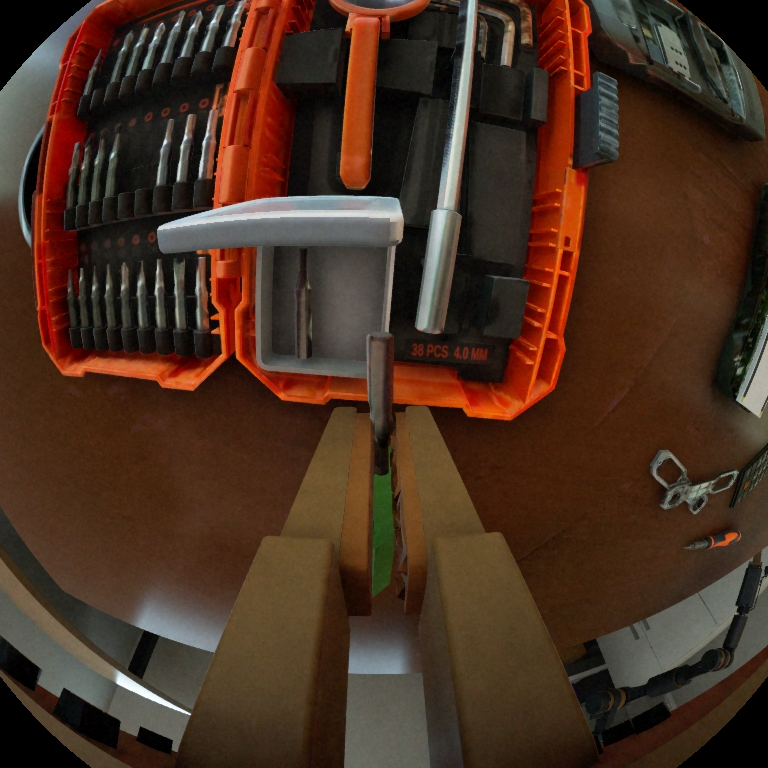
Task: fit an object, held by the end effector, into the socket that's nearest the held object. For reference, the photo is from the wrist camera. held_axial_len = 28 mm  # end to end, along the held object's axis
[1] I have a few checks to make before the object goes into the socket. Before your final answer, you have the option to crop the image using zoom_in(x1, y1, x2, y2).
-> zoom_in(240, 330, 540, 630)
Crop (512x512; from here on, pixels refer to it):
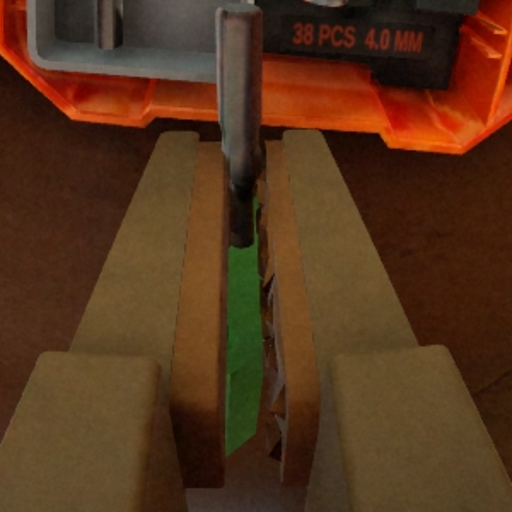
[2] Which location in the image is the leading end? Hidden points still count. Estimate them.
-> (242, 243)
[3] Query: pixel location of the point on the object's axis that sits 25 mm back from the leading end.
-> (239, 36)
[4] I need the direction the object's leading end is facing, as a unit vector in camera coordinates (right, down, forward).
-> [0.01, 0.92, 0.39]
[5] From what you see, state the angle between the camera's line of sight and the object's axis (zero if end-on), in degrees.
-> 51.6°
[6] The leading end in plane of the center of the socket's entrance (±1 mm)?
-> no
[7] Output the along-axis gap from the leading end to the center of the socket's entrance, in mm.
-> 21.1 mm
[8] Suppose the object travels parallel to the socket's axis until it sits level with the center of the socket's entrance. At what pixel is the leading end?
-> (233, 357)
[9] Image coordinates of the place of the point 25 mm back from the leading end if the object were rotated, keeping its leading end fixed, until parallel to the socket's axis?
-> (256, 37)
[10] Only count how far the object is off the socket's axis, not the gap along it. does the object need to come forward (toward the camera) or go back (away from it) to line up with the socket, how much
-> back, 3.7 mm
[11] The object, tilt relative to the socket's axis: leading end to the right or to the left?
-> right
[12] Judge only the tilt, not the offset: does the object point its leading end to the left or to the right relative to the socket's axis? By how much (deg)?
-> right, 3.8°
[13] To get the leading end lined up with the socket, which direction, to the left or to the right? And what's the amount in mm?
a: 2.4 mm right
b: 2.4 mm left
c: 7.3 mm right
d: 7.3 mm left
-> b
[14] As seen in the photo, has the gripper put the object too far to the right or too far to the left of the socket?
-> It has put it too far to the right.
